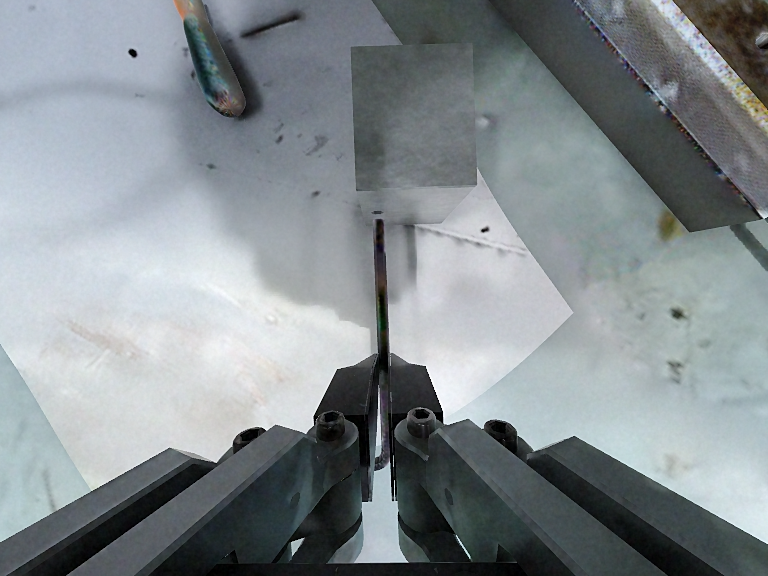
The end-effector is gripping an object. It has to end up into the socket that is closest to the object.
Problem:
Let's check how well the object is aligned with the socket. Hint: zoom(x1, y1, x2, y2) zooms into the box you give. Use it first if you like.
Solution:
zoom(320, 200, 420, 300)
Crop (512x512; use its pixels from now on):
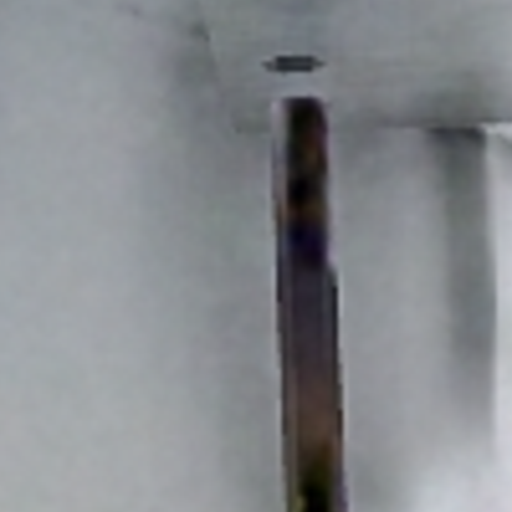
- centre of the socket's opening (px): (293, 64)
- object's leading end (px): (299, 104)
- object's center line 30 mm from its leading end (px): (312, 436)
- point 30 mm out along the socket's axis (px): (306, 392)
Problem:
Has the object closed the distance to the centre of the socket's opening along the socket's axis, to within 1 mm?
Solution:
no
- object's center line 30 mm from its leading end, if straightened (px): (311, 437)
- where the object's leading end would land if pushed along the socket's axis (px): (297, 59)
